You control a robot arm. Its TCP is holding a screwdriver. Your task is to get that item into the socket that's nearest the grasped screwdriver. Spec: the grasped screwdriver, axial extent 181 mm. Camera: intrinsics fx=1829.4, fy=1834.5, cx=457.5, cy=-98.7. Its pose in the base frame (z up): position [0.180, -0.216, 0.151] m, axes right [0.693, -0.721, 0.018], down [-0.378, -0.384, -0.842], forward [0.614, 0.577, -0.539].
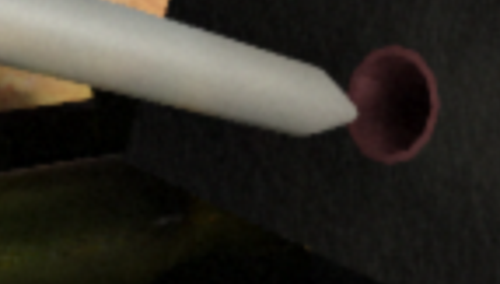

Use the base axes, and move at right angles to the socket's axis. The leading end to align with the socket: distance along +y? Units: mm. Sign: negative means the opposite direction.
-1.0

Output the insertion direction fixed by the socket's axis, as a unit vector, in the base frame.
[0.83, 0.00, -0.55]

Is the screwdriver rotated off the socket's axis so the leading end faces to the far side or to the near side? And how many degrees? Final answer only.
11.5° to the far side

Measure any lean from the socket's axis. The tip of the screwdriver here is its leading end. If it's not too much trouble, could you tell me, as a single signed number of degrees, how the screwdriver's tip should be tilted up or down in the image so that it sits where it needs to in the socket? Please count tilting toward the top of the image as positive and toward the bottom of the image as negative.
+5.3°

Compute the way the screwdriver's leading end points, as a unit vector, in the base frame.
[0.73, 0.15, -0.67]

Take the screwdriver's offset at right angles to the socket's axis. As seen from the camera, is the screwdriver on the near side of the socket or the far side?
far

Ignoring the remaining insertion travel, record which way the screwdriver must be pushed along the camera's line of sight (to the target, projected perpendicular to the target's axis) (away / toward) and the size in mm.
Toward, 1.5 mm
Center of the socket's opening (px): (391, 104)
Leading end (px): (348, 113)
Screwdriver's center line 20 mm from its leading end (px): (225, 76)
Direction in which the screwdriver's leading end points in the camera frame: [0.38, 0.23, 0.89]
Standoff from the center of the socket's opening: 3.7 mm
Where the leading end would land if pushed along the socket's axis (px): (375, 115)
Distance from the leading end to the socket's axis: 1.8 mm
